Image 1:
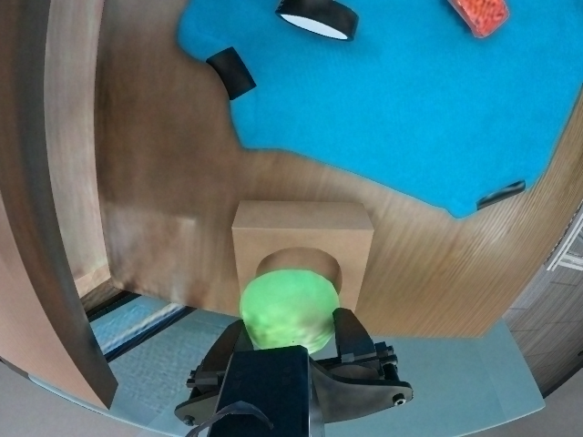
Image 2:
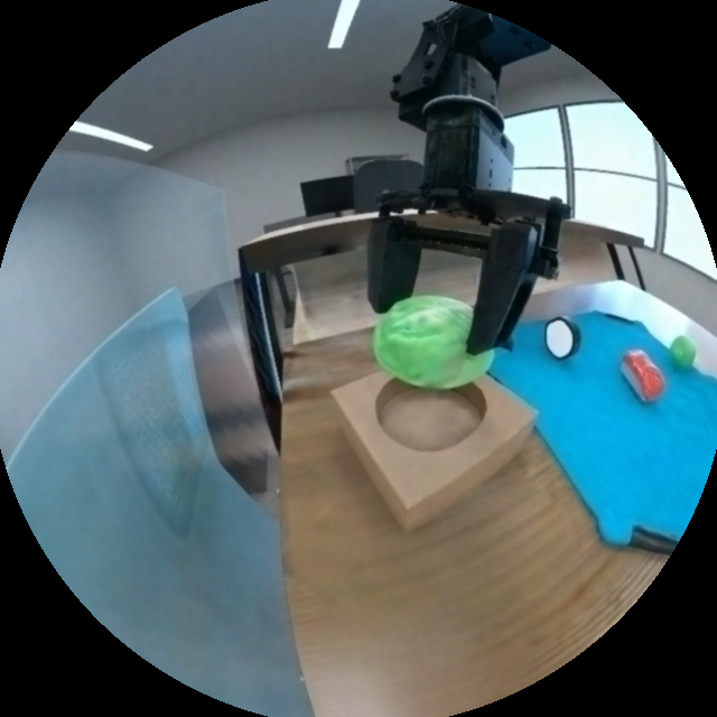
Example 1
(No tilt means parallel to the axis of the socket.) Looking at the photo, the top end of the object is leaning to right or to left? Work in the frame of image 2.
right
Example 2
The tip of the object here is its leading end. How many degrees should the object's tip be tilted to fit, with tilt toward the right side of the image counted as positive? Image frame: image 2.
6°
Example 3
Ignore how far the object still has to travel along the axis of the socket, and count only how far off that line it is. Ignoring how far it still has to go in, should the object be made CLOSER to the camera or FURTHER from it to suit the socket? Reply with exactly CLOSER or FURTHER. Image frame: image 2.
CLOSER
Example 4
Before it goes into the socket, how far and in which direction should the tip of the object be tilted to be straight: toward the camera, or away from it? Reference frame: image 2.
3° away from the camera
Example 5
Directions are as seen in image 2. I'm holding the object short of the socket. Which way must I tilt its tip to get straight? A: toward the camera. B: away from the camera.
B
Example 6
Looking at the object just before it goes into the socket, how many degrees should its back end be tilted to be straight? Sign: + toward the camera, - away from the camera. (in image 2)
+3°
